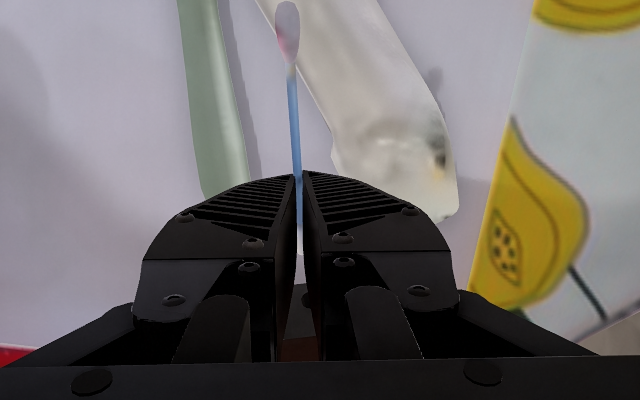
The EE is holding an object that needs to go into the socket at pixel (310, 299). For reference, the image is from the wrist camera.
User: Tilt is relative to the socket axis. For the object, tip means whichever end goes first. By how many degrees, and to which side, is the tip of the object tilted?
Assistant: 6° to the left
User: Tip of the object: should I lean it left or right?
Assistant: Right.
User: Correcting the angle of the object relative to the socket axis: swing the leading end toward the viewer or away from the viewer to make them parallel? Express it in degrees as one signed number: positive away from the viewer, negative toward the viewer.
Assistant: +5
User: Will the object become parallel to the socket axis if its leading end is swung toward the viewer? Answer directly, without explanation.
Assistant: No
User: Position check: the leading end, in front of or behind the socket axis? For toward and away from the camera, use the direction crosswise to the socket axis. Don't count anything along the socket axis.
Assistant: Behind
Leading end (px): [303, 252]
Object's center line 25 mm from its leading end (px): [298, 194]
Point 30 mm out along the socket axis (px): [298, 245]
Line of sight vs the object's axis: 43°
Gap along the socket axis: 16 mm
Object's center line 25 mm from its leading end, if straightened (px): [291, 200]
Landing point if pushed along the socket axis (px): [309, 281]
